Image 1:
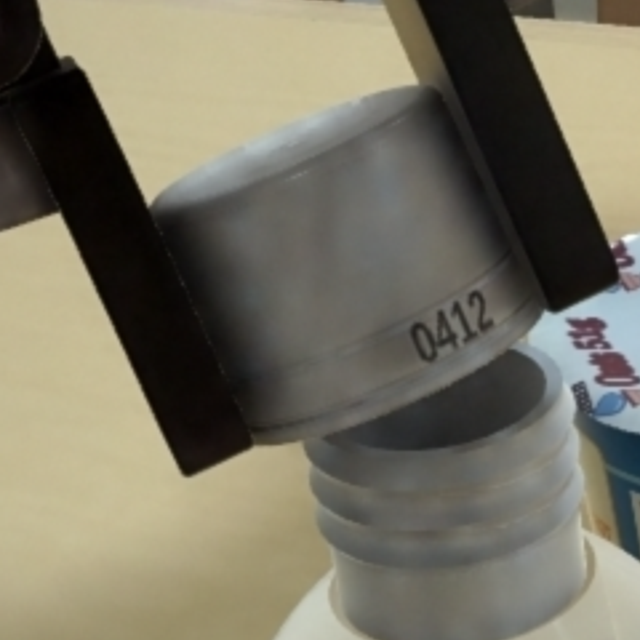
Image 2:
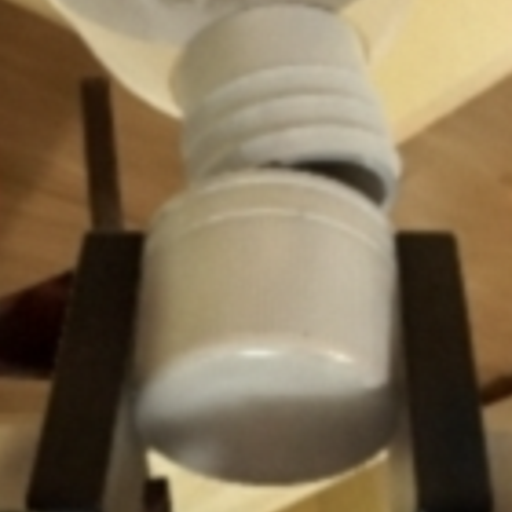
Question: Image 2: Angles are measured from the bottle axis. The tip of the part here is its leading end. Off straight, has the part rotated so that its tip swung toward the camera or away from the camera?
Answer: Away from the camera
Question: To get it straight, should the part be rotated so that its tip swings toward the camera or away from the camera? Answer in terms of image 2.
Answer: Toward the camera
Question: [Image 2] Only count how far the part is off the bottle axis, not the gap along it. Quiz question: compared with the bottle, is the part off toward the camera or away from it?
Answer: Away from it
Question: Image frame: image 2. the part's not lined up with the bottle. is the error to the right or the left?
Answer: to the left
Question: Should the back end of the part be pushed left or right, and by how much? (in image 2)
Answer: Right, 10°
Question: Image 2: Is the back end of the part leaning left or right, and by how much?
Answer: Left, 10°
